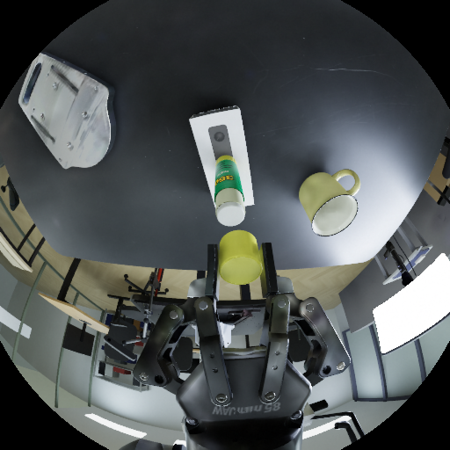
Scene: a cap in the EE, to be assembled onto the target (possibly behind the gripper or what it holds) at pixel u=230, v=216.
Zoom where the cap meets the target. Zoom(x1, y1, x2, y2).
zoom(170, 190, 290, 310)
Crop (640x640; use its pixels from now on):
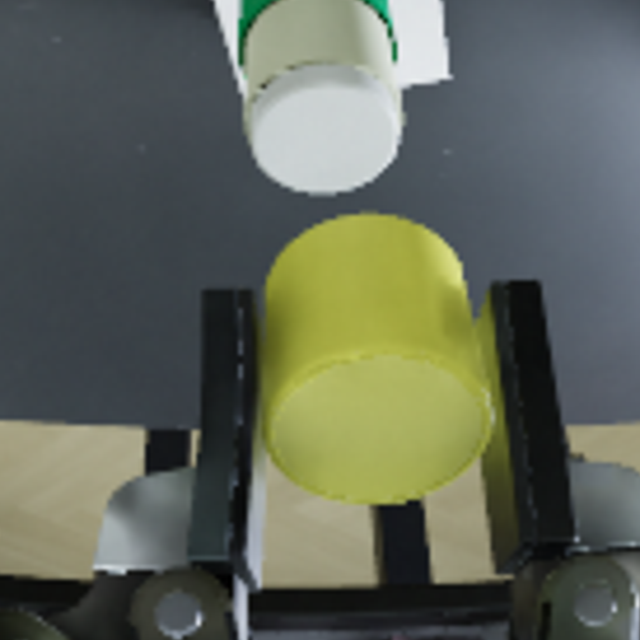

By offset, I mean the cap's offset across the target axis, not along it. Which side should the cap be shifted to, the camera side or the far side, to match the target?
The camera side, 8.1 mm.

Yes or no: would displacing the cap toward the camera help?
Yes

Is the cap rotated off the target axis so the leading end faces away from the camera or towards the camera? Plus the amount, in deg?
away, 13 degrees
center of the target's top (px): (325, 142)
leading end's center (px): (364, 296)
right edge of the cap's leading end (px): (463, 286)
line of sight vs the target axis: 41 degrees
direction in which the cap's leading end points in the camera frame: [0.00, -0.52, 0.85]
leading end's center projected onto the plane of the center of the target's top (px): (351, 175)
